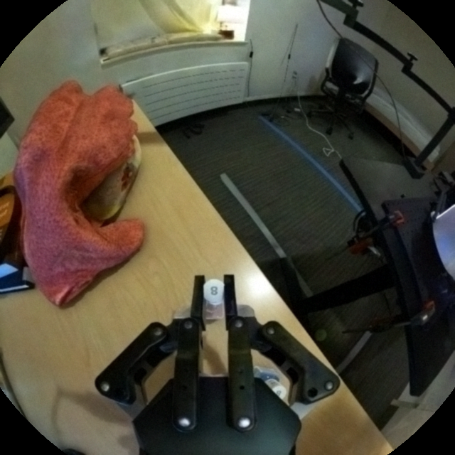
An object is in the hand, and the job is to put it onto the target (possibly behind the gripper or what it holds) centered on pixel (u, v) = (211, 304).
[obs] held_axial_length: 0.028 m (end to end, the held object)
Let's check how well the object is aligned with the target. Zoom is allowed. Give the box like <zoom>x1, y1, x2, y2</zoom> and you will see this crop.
<zoom>150, 250, 250, 350</zoom>
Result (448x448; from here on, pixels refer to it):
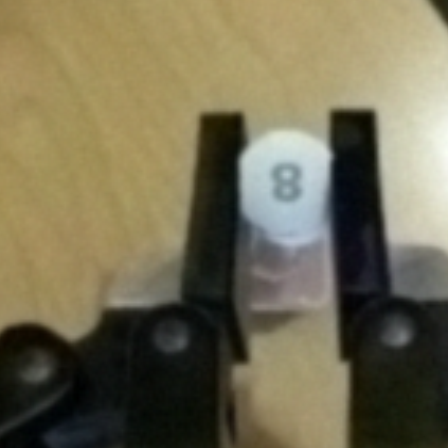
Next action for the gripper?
Tilt the object's top 4° right and 2° up in the image, pivoting on its leading end. Move the object 3.2 mm left and 7.0 mm down in the image. Then slide it straight on.
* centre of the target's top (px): (274, 245)
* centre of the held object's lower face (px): (293, 198)
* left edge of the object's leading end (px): (245, 197)
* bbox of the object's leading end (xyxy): [245, 152, 340, 245]
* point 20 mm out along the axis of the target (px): (275, 237)
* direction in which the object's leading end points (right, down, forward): [-0.02, 0.43, 0.90]
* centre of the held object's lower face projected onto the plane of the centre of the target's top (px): (290, 213)
